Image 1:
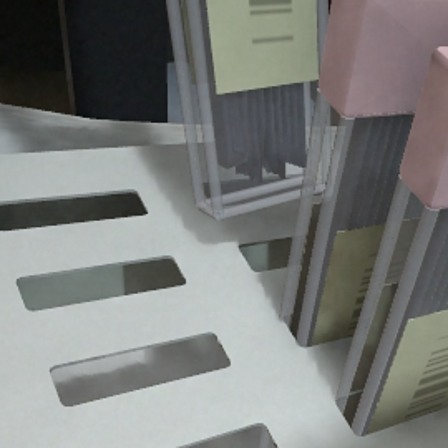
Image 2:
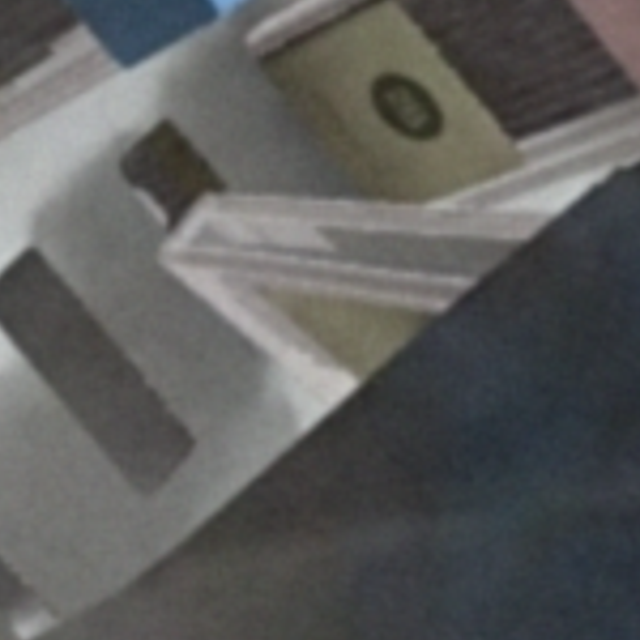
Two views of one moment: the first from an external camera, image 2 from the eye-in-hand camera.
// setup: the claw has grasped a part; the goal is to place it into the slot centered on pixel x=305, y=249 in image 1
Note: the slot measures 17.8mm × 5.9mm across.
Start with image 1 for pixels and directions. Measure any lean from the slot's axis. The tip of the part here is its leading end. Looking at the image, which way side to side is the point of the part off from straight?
Right

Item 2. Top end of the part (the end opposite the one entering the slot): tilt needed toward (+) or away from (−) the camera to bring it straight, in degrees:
13°

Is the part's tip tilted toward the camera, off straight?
Yes.

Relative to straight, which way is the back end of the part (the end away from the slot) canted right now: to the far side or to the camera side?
Far side

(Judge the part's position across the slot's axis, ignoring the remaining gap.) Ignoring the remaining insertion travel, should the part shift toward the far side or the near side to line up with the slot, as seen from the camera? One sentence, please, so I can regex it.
It should shift toward the near side.

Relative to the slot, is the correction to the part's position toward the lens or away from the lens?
Toward the lens

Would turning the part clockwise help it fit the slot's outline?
Yes.

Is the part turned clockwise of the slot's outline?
No.

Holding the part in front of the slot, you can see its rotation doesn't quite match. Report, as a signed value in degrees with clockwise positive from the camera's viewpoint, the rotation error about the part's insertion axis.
-11 degrees

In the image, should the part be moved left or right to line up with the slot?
Right

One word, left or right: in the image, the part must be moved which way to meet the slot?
right

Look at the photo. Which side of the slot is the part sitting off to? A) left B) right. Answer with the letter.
A
